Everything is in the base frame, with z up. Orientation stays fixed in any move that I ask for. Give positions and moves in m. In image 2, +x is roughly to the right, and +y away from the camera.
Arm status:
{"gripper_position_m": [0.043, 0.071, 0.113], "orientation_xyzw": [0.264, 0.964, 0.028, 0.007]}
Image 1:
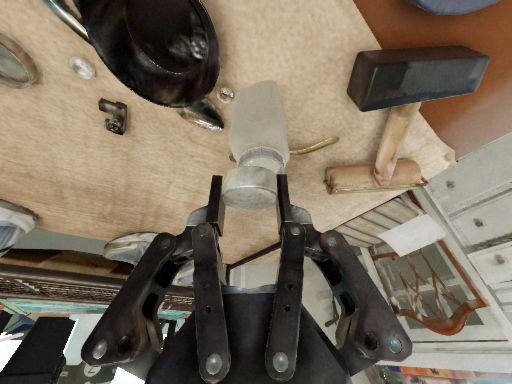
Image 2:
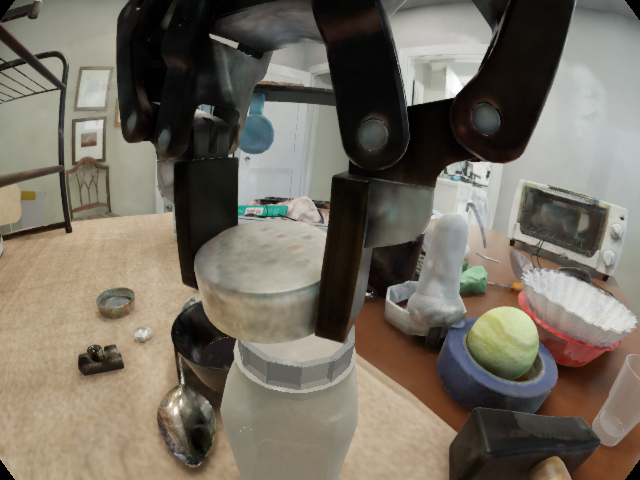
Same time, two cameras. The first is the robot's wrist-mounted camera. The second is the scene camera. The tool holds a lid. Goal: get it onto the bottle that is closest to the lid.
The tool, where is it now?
[0.043, 0.071, 0.113]

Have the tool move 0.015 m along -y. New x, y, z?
[0.043, 0.056, 0.113]
